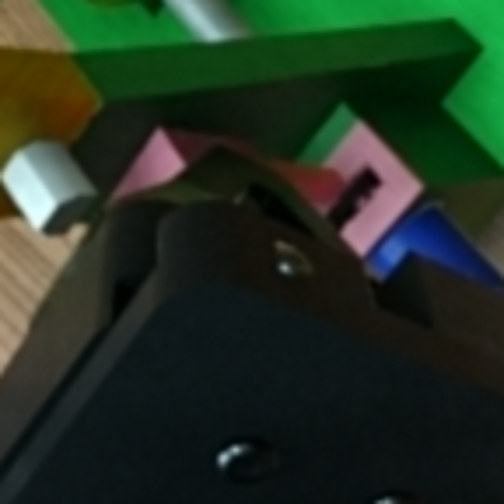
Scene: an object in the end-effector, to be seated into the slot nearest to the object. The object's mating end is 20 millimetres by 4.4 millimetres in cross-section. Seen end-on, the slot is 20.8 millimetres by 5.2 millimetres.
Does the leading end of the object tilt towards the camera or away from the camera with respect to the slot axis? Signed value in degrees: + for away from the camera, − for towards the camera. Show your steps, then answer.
Leading end at (319,212)
10 mm back along its center line: (285,209)
If it were straight, that would be at (291,215)
The difference has a component of 6.4 px away from the camera
At about 4.34 px/mm, that's 6.4 / 4.34 = 1.5 mm
Its rear end leans asin(1.5 / 10) = 9° that way, so its leading end points towards the camera
Answer: -9
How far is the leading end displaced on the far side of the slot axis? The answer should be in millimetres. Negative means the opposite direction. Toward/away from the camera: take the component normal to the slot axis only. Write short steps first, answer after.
Leading end at (319,212), slot at (344,208)
Gap along the axis ≈ 10.9 mm
Pushed straight in, it lands at (346,208)
Its miss has a component of 2.2 px towards the camera
Scale that way ≈ 4.15 px/mm
Offset = 2.2 / 4.15 = 0.5 mm
Answer: -0.5
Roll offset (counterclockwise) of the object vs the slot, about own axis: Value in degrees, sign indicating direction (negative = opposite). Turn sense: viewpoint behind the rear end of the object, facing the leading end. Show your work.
Across its leading end, its midline runs from (292,245) to (346,177)
Matched to the slot, that would run from (291,244) to (347,177)
So it's rolled about 1° counterclockwise
Answer: 1
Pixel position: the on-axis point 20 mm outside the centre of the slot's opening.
(291,214)
